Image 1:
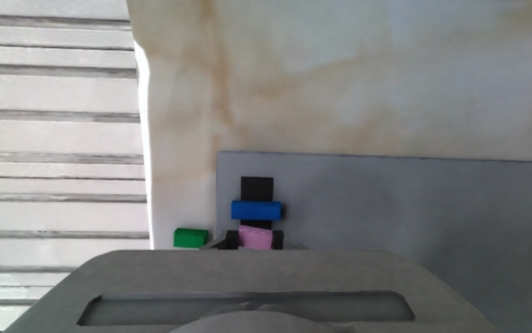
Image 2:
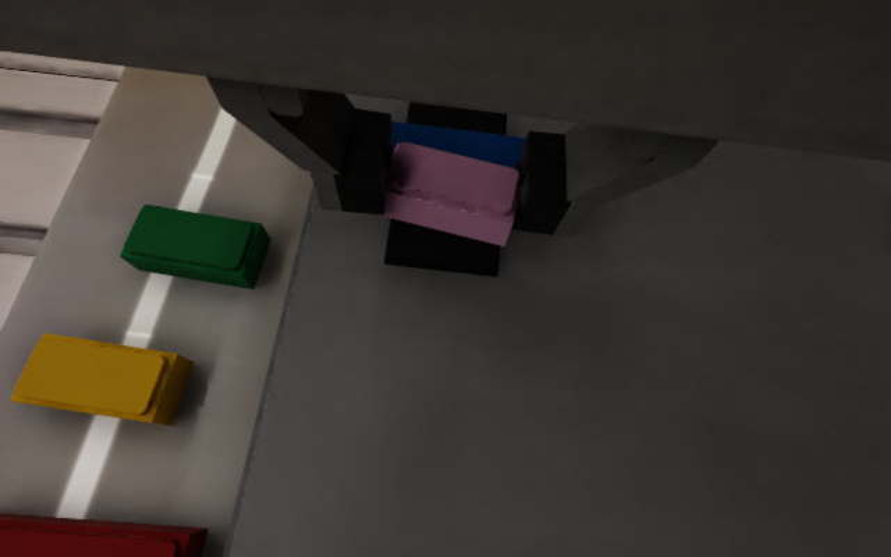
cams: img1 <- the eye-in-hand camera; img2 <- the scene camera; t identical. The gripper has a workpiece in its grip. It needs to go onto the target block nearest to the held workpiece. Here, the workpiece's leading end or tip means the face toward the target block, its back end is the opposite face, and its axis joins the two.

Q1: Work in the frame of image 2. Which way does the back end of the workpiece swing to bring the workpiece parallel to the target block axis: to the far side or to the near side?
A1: near side

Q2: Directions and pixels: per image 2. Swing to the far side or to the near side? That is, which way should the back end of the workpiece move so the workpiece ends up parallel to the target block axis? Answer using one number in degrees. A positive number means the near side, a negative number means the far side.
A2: 7

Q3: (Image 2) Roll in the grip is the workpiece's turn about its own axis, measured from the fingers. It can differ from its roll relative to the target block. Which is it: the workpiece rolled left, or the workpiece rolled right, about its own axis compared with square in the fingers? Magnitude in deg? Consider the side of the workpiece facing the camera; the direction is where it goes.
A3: 10° left

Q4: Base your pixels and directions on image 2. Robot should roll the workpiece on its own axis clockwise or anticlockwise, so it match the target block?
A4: anticlockwise

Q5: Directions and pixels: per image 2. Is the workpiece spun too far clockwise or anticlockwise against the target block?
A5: clockwise

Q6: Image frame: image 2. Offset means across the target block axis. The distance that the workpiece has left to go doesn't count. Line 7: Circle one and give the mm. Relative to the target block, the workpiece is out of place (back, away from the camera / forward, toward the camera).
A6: Forward, toward the camera, 21.4 mm

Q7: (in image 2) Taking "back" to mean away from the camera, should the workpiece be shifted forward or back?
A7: back

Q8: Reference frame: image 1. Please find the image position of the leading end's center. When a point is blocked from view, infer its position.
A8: (255, 235)

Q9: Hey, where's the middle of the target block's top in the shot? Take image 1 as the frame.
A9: (256, 212)

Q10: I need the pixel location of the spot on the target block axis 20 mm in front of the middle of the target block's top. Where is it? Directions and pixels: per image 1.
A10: (255, 222)

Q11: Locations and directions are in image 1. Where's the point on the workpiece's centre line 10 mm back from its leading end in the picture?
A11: (255, 240)

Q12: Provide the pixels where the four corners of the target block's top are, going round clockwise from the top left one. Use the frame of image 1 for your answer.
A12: (231, 205), (280, 206), (279, 220), (231, 219)

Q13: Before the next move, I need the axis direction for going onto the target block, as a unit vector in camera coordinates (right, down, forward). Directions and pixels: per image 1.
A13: [-0.03, -0.16, 0.99]

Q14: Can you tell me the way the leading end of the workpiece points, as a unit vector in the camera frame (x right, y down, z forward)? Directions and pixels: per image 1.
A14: [-0.04, -0.03, 1.00]

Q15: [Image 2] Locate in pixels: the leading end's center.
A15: (449, 206)

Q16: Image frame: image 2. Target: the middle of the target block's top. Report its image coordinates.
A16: (455, 148)

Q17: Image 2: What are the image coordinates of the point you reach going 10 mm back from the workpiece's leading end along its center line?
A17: (453, 179)

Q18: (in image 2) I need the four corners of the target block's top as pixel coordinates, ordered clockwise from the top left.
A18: (377, 118), (536, 138), (535, 179), (369, 158)

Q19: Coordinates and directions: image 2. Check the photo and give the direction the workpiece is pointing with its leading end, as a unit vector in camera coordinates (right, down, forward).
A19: [-0.09, 0.49, 0.87]

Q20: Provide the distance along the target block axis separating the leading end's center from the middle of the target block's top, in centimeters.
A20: 0.40

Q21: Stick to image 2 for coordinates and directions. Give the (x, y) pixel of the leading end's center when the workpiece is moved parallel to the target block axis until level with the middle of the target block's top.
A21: (447, 214)

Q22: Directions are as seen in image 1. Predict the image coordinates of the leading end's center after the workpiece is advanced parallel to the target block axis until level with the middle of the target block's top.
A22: (255, 233)
